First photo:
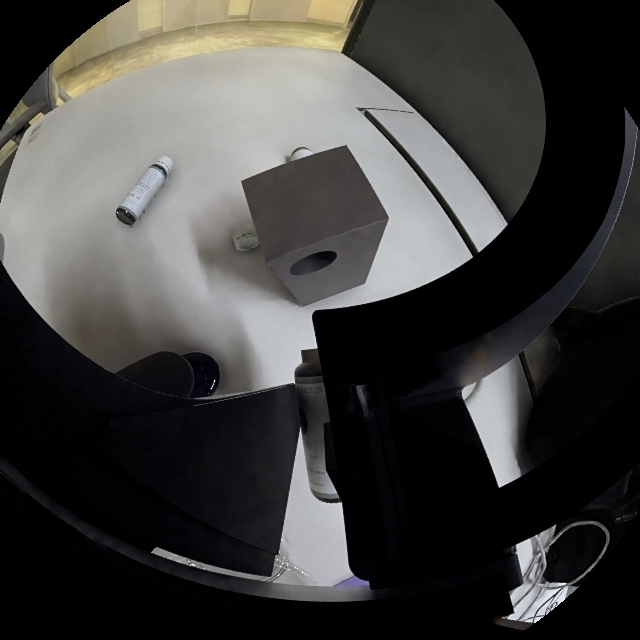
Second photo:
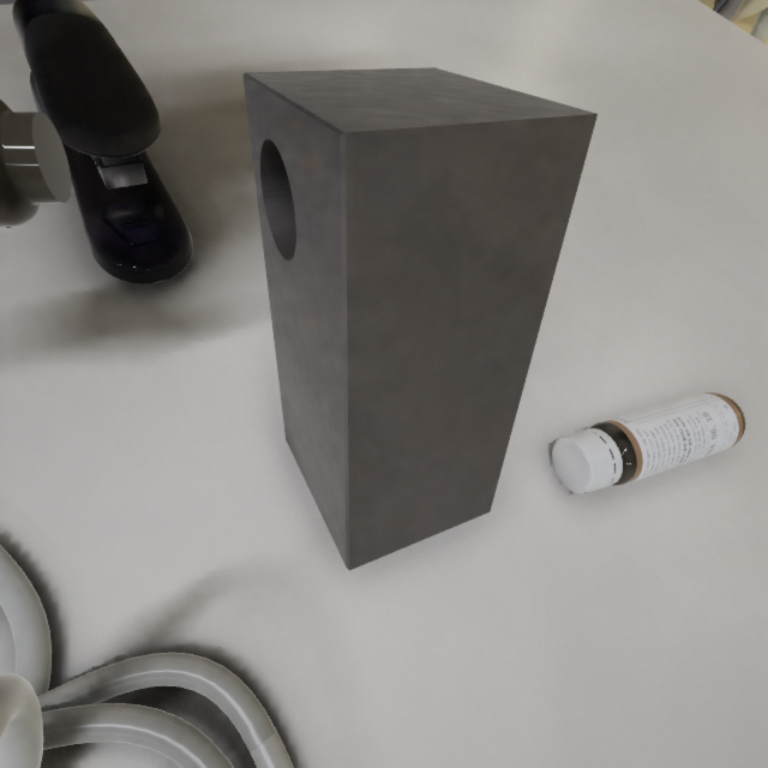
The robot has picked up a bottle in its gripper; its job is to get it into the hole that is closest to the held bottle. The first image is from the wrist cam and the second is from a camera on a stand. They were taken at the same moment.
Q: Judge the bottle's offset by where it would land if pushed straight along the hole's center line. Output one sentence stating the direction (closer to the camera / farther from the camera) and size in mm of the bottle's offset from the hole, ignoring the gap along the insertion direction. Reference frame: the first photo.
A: The bottle is 9.4 mm closer to the camera.

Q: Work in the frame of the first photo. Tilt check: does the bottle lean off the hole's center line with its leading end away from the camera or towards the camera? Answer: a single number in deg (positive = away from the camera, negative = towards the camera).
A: -1

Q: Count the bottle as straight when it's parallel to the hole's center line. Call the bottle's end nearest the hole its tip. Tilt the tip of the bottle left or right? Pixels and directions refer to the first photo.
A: Left

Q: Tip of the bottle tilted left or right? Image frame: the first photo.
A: Right

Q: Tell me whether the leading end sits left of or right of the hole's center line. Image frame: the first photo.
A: Left

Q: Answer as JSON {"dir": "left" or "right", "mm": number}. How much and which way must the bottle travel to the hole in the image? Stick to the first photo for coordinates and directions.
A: {"dir": "right", "mm": 11.2}
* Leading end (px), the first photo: (319, 348)
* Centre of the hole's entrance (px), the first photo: (313, 263)
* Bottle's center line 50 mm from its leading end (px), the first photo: (331, 456)
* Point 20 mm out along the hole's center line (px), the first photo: (327, 300)
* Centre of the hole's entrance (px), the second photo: (277, 202)
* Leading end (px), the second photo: (53, 158)
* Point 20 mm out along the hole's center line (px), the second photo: (181, 214)
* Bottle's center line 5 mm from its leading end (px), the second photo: (24, 159)
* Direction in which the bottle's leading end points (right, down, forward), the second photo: [0.98, -0.11, 0.19]
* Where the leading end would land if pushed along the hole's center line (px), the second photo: (258, 143)
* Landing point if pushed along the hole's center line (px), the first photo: (289, 265)

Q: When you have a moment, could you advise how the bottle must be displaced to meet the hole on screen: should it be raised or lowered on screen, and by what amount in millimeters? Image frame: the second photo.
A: Lowered, 12.3 mm
